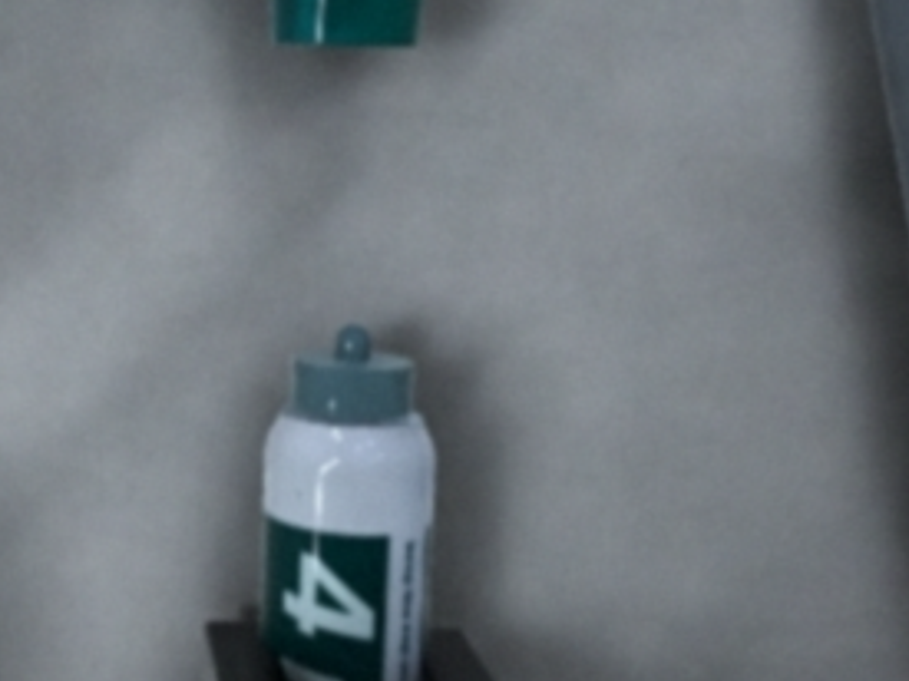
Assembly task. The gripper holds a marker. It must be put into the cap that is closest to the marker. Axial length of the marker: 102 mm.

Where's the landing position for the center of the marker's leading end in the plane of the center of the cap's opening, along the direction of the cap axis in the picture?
[368, 46]
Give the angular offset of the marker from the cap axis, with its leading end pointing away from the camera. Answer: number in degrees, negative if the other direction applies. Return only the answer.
3
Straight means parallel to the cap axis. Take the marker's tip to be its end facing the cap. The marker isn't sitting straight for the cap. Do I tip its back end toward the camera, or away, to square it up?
Away
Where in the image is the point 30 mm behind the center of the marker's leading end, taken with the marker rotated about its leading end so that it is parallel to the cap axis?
[339, 599]
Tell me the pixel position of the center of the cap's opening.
[344, 45]
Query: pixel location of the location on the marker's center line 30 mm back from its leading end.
[342, 604]
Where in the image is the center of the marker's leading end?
[354, 324]
